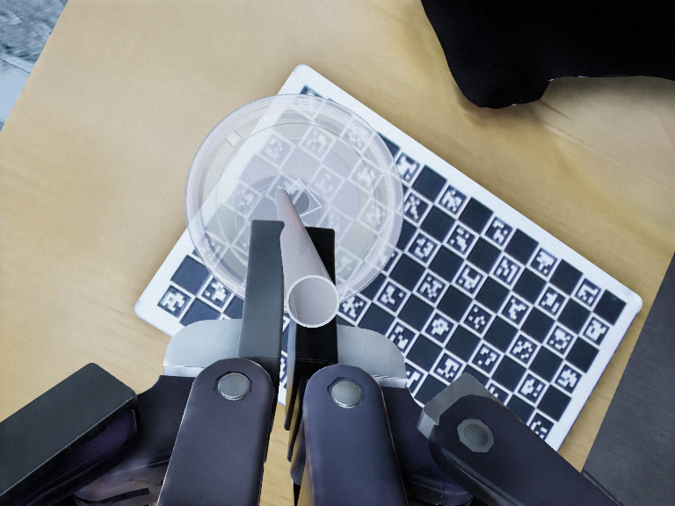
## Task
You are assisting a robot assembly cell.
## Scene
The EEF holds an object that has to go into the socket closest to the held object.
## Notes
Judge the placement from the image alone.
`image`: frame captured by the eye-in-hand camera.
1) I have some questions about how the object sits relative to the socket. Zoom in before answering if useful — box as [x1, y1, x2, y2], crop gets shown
[210, 150, 310, 250]
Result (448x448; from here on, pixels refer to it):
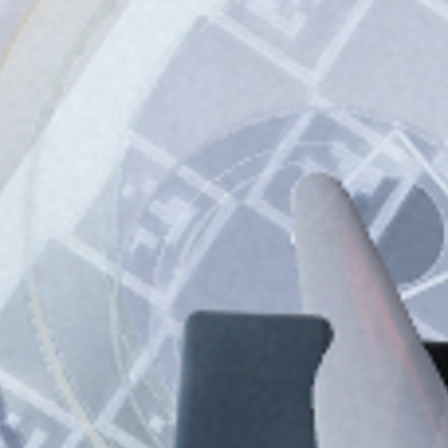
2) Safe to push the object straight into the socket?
Not yet. Swing the object's upper end 10° toward the top of the picture, pivoting on its leading end. Shift the object 8 mm to the right and 2 mm toward the bottom of the picture. Then slide it straight in.
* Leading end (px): [320, 201]
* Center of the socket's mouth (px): [402, 222]
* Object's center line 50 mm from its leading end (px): [330, 237]
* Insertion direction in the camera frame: [-0.12, 0.01, 0.99]
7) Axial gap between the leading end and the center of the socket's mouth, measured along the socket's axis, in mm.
Unclear when looking along the axis: about 0 to 7 mm. A side view would settle it.
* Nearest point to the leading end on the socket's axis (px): [403, 220]
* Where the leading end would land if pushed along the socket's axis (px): [319, 202]
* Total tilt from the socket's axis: 10°
